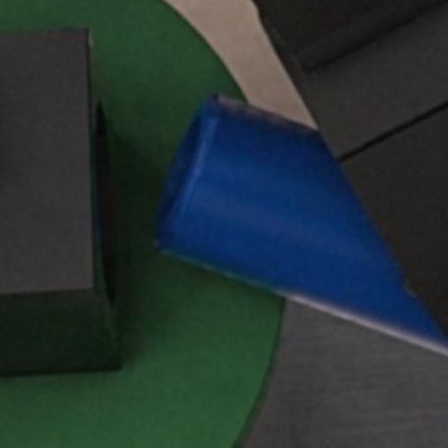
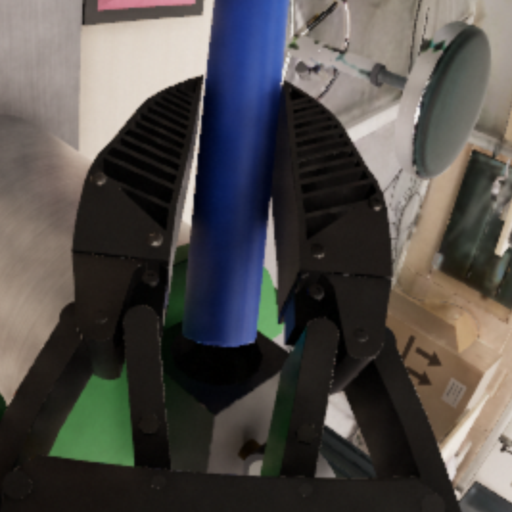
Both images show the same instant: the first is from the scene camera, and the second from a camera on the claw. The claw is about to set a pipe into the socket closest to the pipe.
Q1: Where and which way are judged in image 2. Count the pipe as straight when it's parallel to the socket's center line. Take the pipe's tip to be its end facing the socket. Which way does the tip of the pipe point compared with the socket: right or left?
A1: Right
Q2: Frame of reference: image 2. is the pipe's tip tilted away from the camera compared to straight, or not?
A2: no
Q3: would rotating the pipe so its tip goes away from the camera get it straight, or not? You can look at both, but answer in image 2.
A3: yes
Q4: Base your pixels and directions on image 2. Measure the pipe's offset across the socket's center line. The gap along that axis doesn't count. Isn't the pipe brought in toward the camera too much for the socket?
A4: Yes
